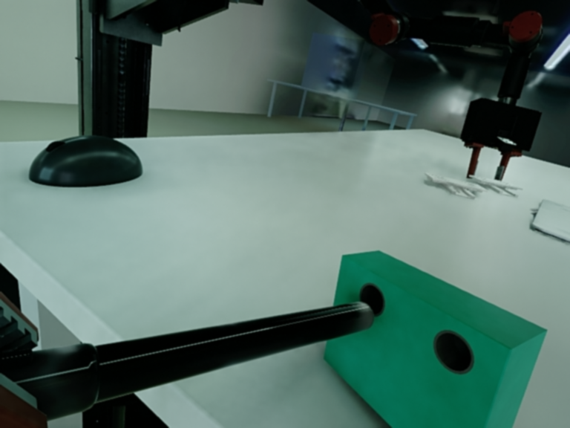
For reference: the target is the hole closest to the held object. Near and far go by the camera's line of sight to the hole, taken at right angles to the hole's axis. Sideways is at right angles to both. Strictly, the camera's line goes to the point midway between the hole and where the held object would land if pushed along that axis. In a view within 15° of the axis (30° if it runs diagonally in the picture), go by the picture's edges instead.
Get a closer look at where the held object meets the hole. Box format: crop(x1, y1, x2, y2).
crop(280, 260, 410, 390)
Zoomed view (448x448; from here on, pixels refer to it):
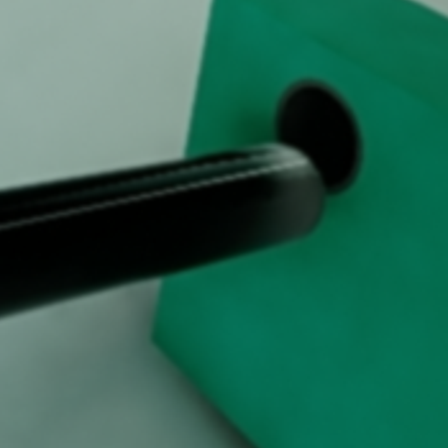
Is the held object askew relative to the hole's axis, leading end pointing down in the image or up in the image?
Down
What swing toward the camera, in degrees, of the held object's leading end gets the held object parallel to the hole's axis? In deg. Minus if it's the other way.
10
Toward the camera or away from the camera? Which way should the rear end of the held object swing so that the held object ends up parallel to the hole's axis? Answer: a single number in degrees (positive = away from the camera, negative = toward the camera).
10
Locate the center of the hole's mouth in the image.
[317, 136]
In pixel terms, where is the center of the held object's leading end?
[291, 190]
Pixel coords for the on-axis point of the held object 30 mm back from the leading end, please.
[113, 228]
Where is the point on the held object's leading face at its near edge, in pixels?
[329, 181]
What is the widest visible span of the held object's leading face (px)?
99 px
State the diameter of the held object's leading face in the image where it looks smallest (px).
75 px
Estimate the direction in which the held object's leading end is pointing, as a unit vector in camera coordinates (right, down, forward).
[0.74, 0.08, 0.66]
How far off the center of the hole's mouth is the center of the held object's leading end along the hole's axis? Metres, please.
0.0064 m
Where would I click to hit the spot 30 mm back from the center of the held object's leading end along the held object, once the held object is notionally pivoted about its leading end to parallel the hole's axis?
[81, 247]
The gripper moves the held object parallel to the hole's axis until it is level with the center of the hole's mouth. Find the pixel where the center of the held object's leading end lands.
[329, 179]
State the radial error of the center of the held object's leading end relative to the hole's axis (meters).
0.0051 m
